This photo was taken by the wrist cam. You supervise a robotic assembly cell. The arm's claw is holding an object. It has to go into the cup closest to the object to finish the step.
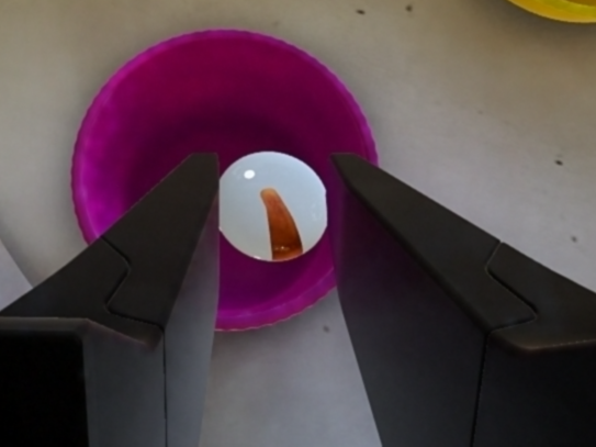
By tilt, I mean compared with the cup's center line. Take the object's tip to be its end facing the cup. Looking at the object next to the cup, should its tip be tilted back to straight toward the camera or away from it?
Its tip should be tilted back away from the camera.
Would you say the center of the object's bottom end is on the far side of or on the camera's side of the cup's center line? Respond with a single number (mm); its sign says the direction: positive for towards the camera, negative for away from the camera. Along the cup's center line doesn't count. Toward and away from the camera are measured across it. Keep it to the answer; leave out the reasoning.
13
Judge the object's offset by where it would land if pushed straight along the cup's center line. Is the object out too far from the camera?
No
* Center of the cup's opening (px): (223, 162)
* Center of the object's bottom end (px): (269, 213)
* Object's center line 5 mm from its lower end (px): (271, 197)
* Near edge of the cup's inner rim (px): (206, 314)
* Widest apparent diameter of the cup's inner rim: 287 px
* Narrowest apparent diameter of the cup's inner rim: 277 px
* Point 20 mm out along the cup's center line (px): (223, 124)
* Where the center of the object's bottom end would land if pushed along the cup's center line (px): (264, 237)
